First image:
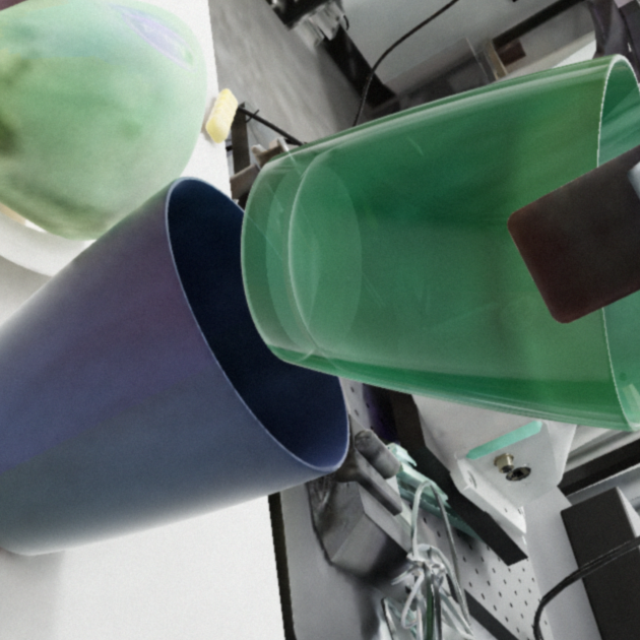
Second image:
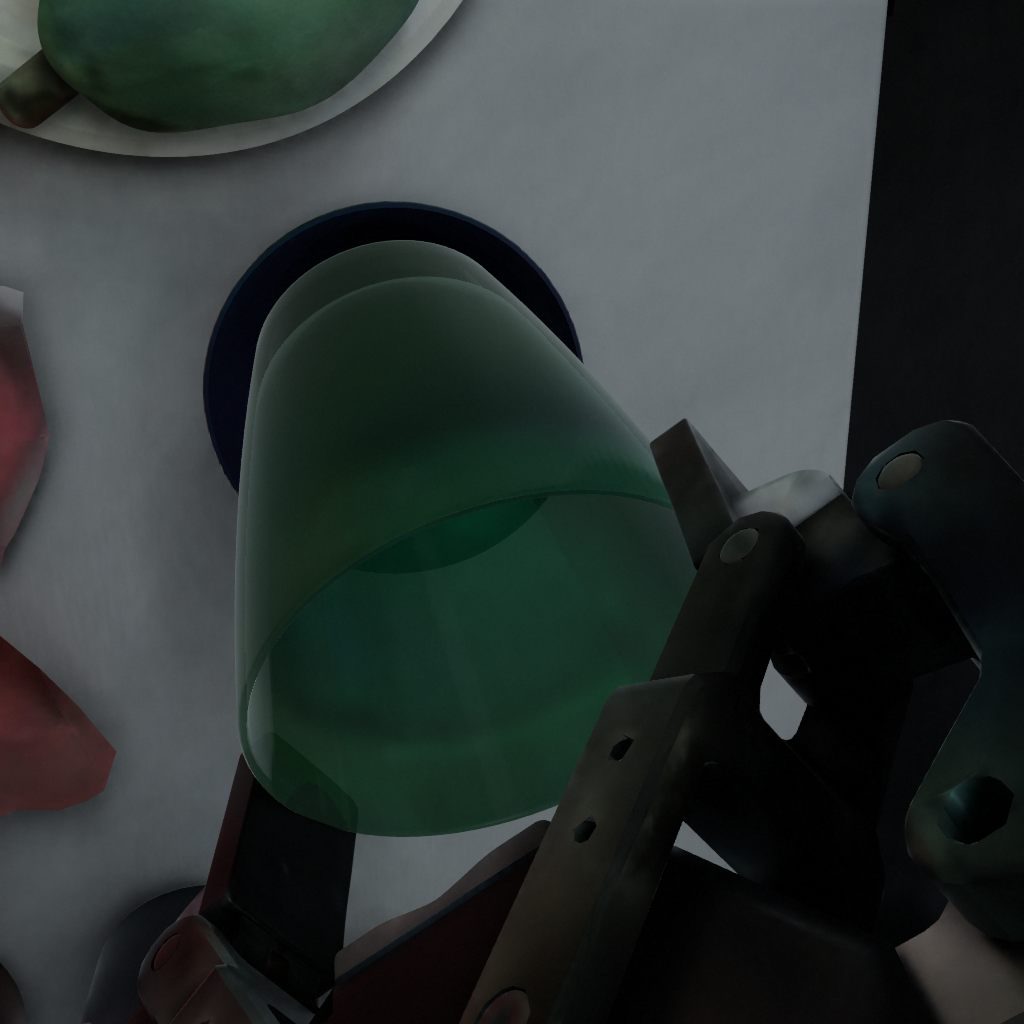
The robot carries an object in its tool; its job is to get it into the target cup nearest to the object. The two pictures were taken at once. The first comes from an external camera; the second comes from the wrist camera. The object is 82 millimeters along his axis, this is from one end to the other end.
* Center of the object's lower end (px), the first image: (290, 258)
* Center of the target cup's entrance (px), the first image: (262, 321)
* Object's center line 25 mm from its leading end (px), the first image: (386, 253)
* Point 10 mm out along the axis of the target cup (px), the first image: (297, 302)
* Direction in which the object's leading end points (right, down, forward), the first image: [-0.92, 0.04, 0.39]
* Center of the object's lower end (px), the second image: (386, 352)
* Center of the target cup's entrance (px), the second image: (398, 396)
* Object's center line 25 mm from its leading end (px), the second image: (418, 434)
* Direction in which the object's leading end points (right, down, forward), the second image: [-0.30, -0.68, 0.67]
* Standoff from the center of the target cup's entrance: 12 mm
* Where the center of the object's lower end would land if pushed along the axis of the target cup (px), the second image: (383, 339)
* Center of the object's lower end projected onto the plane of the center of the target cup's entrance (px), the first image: (251, 280)

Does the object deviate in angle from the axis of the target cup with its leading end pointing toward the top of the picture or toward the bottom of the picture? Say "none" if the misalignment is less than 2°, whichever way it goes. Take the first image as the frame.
Up

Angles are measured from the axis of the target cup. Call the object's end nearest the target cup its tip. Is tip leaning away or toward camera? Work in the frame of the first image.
away

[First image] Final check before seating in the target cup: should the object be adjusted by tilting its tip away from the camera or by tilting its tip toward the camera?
It should be adjusted by tilting its tip 12° toward the camera.

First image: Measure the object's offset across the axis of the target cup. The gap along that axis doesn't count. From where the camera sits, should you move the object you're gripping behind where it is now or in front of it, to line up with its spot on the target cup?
In front

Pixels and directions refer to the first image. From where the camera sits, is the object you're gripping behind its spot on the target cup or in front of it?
Behind

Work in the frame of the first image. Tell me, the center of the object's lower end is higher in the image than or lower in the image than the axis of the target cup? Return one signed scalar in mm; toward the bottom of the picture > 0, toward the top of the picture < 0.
-10
